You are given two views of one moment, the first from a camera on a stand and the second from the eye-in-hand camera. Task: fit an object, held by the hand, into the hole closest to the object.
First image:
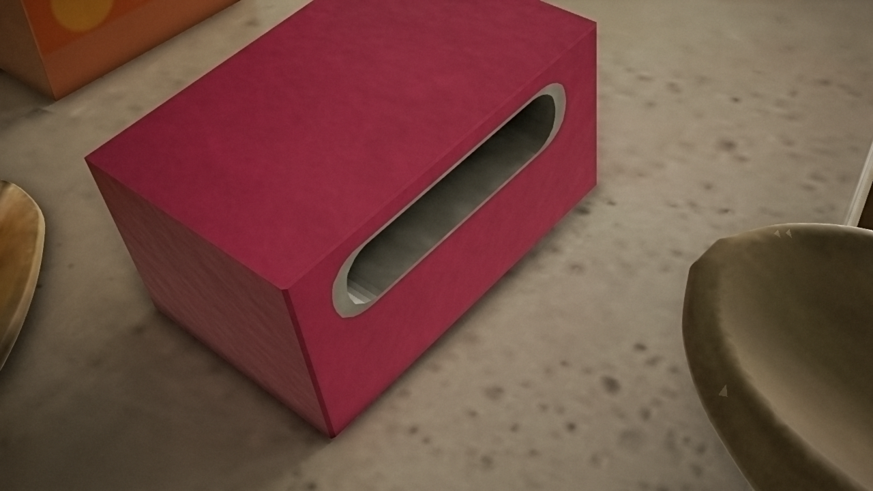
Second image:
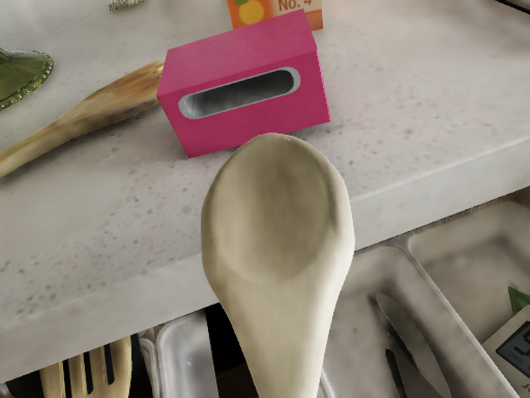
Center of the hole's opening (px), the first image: (458, 194)
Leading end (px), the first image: (700, 256)
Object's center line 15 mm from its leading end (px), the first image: (781, 313)
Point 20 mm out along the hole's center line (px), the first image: (550, 243)
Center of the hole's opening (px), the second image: (238, 94)
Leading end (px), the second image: (265, 137)
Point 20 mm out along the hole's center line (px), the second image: (239, 116)
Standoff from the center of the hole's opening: 41 mm
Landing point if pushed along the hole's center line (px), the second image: (260, 87)
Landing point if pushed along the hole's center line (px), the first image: (499, 157)

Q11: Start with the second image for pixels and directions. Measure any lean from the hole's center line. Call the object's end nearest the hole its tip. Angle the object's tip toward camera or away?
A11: away

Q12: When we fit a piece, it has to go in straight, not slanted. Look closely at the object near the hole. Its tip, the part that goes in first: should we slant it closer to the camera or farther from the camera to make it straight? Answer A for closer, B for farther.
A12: B

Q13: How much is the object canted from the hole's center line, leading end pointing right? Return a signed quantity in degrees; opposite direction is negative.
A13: 0

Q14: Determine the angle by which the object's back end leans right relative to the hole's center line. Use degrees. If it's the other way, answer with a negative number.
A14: 0

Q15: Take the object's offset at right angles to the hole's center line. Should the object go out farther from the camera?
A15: Yes

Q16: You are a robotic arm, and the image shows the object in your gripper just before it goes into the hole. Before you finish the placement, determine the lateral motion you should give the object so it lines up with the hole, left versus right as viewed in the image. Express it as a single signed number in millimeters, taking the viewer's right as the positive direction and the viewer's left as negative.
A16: -11 mm
